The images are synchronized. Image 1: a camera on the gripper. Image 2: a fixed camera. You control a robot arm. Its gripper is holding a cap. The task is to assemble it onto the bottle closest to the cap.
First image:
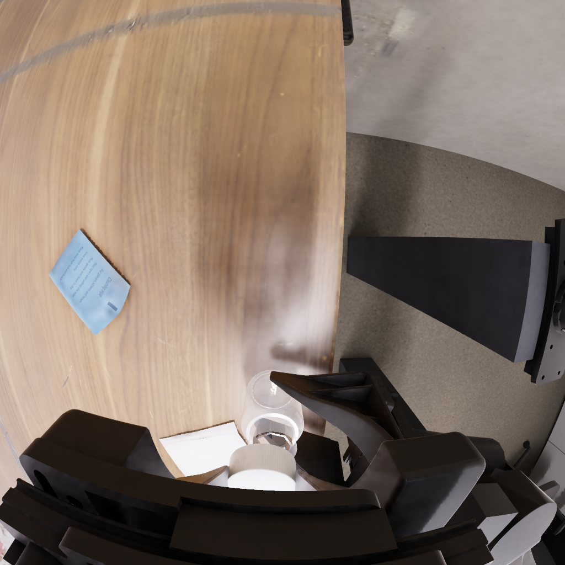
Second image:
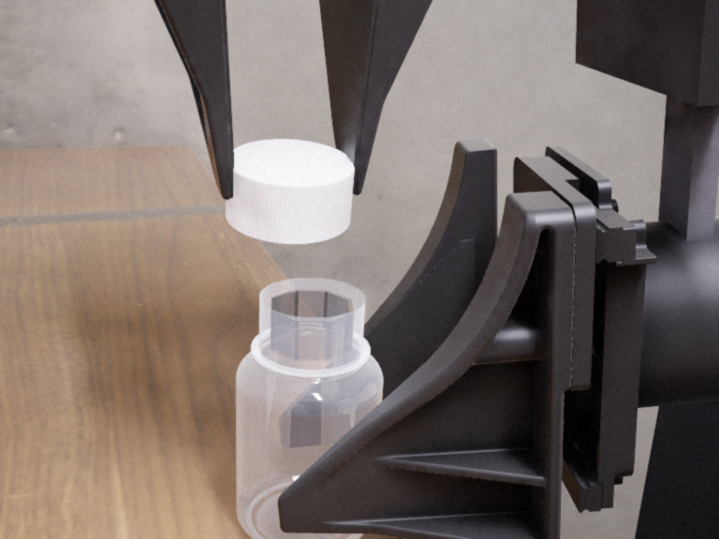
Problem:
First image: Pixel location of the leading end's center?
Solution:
(262, 463)
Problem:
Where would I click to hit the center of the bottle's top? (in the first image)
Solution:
(272, 447)
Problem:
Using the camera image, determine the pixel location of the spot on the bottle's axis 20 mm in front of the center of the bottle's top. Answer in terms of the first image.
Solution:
(271, 468)
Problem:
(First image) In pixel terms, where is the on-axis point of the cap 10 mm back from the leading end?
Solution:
(262, 477)
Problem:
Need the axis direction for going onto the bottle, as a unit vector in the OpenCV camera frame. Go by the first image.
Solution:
[-0.02, -0.15, 0.99]
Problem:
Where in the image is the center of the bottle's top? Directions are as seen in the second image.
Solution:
(312, 304)
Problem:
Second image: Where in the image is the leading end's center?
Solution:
(288, 216)
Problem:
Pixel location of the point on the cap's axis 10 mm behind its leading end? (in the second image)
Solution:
(289, 185)
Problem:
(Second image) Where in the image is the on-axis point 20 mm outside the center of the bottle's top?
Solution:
(313, 241)
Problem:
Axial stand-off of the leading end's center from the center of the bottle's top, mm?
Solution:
25 mm
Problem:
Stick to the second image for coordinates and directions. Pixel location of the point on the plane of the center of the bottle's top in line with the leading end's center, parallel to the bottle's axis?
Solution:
(287, 294)
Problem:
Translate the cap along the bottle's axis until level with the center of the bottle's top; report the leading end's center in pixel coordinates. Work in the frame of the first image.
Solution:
(264, 436)
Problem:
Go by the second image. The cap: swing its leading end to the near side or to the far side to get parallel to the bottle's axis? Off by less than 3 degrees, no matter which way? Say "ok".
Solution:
near side
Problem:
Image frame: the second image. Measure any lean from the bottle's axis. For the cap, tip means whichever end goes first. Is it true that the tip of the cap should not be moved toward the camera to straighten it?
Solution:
No
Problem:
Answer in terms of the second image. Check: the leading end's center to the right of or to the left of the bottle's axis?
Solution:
left
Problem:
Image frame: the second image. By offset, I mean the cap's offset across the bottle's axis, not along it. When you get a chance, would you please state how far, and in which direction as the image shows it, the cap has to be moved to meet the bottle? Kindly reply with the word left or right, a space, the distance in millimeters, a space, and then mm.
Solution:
right 8 mm
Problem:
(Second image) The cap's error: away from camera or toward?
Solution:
Away from the camera.
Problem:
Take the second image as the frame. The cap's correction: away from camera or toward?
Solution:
Toward the camera.
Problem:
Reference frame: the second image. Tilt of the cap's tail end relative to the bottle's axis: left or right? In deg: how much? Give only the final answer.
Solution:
right, 2 degrees
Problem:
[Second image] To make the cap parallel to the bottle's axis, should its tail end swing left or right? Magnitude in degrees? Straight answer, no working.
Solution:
left, 2 degrees
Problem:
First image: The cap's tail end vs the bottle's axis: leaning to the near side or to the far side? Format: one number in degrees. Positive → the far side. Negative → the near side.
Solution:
8
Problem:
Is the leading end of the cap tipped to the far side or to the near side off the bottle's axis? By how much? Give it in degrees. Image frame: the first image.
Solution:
near side, 8 degrees
